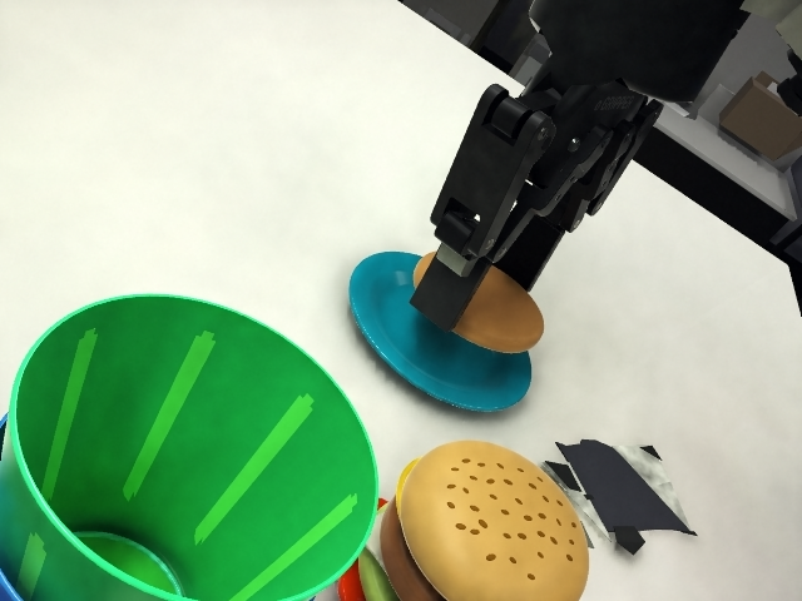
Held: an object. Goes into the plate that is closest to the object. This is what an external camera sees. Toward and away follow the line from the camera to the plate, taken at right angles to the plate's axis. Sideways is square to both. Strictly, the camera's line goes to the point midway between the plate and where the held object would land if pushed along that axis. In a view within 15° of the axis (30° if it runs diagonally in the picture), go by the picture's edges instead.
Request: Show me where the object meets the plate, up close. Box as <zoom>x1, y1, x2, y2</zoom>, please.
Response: <zoom>270, 190, 640, 560</zoom>
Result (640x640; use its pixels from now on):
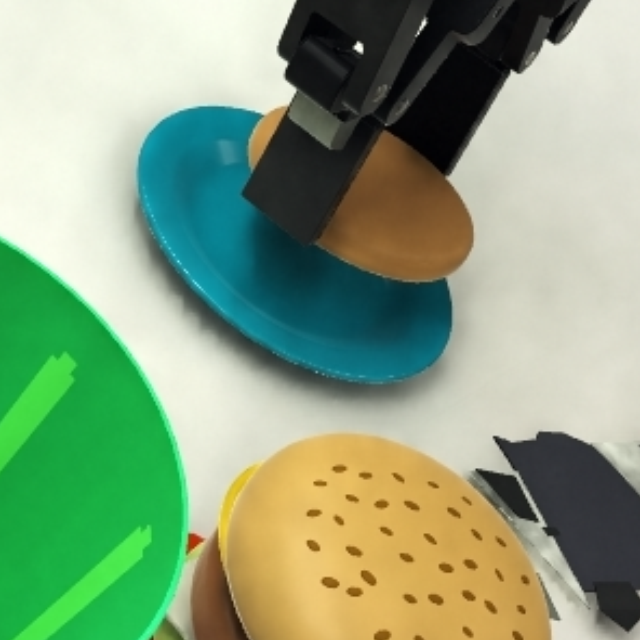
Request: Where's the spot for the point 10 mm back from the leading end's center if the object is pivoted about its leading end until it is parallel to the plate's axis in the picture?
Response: [373, 178]
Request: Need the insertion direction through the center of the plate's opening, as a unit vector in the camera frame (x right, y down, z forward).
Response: [-0.49, 0.68, 0.54]
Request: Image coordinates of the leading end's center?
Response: [352, 204]
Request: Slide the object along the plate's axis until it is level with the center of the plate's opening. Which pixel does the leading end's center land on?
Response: [316, 250]
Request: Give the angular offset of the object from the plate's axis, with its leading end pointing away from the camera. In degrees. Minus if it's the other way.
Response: -4
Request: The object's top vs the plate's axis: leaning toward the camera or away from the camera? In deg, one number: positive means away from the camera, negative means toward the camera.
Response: 4
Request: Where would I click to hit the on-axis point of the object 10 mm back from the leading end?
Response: [370, 175]
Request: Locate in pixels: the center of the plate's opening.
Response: [300, 233]
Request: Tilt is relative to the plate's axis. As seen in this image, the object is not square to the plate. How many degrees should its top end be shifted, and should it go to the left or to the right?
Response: 5 degrees, to the right
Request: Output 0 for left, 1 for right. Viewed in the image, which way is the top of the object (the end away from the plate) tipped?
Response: 0
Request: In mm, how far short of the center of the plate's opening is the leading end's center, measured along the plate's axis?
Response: 19 mm
